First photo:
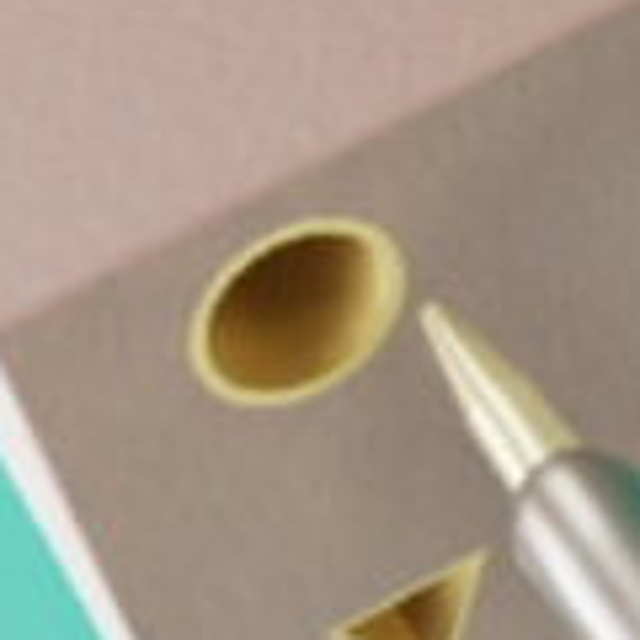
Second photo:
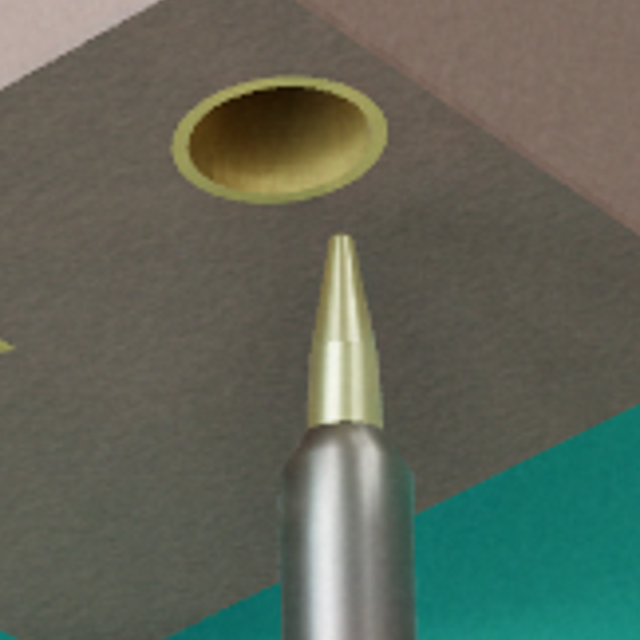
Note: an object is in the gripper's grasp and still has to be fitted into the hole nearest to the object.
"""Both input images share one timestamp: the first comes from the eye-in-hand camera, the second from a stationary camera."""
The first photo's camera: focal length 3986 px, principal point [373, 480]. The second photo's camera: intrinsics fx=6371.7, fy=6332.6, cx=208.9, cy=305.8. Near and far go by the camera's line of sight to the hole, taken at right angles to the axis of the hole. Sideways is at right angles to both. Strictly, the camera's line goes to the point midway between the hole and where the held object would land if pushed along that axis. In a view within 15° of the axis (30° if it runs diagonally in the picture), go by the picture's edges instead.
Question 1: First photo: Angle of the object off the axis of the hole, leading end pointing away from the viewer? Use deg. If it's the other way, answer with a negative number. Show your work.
Leading end at [426, 306]
10 mm back along its center line: [519, 432]
If it were straight, that would be at [508, 421]
The difference has a component of 16.3 px away from the viewer
At about 12.33 px/mm, that's 16.3 / 12.33 = 1.3 mm
Its back end leans asin(1.3 / 10) = 7° that way, so its leading end points toward the viewer
So: -7
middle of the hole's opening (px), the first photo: [298, 313]
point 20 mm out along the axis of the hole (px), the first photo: [458, 551]
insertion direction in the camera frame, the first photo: [-0.42, -0.63, 0.65]
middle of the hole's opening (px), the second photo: [279, 140]
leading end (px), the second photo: [341, 233]
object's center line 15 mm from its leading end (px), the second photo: [345, 458]
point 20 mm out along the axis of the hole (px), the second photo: [310, 422]
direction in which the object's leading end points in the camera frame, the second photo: [-0.01, -0.88, 0.47]
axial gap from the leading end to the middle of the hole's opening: 3.4 mm
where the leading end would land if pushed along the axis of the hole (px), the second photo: [336, 187]
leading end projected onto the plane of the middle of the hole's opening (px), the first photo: [399, 268]
